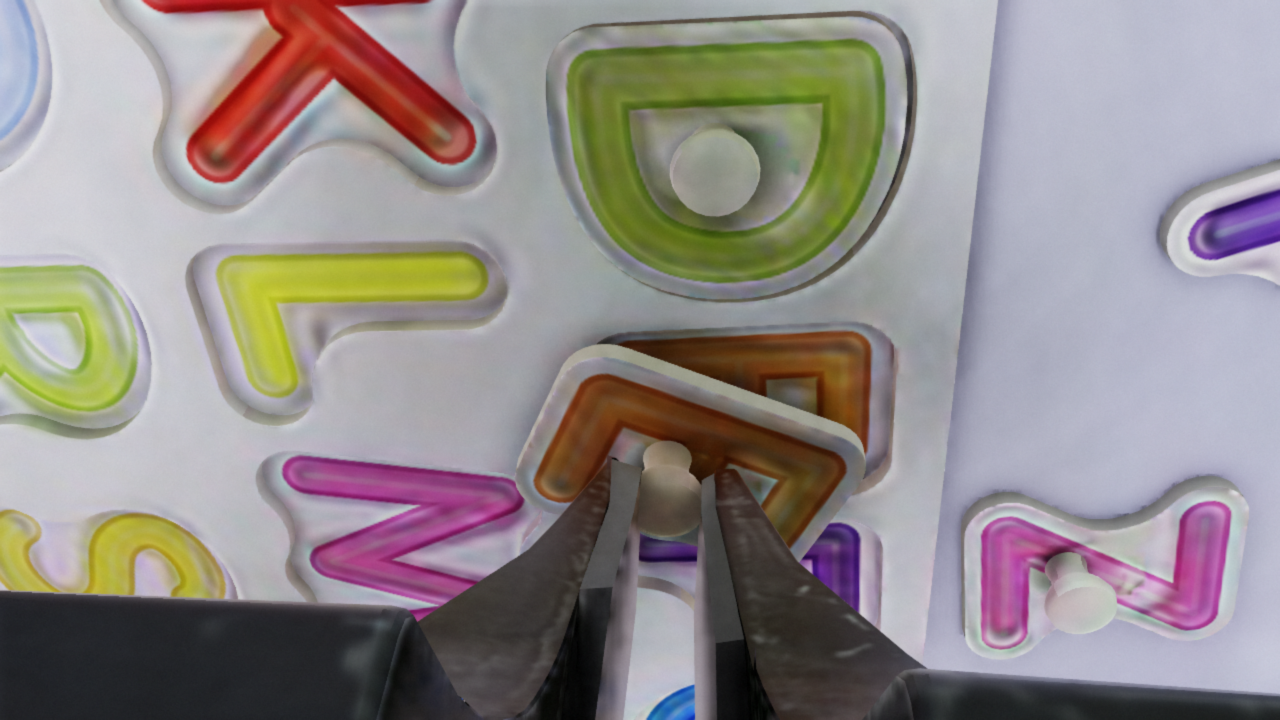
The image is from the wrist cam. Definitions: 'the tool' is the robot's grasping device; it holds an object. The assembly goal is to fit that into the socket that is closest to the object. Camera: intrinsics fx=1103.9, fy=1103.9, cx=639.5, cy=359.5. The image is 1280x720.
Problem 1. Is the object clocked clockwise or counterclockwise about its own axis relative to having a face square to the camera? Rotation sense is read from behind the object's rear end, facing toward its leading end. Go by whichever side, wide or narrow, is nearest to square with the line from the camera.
clockwise
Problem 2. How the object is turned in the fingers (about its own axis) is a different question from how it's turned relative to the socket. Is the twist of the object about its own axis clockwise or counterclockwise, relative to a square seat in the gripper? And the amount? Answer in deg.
clockwise, 20°
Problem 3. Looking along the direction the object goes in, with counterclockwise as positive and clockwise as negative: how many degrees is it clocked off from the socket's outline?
-28°
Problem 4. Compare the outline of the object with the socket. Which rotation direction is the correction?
Counterclockwise
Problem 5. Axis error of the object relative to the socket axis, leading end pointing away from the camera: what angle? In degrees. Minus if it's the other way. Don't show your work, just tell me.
-6
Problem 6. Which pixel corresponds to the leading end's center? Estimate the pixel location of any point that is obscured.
x=688, y=461
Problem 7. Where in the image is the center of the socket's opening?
x=739, y=417
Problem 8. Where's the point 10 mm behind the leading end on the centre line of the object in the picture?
x=686, y=512
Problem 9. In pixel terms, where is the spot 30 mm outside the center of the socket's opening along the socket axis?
x=747, y=553
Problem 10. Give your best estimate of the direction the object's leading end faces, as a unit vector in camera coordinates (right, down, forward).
[0.05, -0.62, 0.79]
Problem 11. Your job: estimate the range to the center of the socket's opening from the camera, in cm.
16.7 cm
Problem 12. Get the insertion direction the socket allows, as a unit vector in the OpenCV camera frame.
[0.05, -0.53, 0.84]
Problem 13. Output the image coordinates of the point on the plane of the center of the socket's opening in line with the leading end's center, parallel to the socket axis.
x=688, y=417
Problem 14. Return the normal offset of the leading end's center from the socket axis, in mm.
7.7 mm
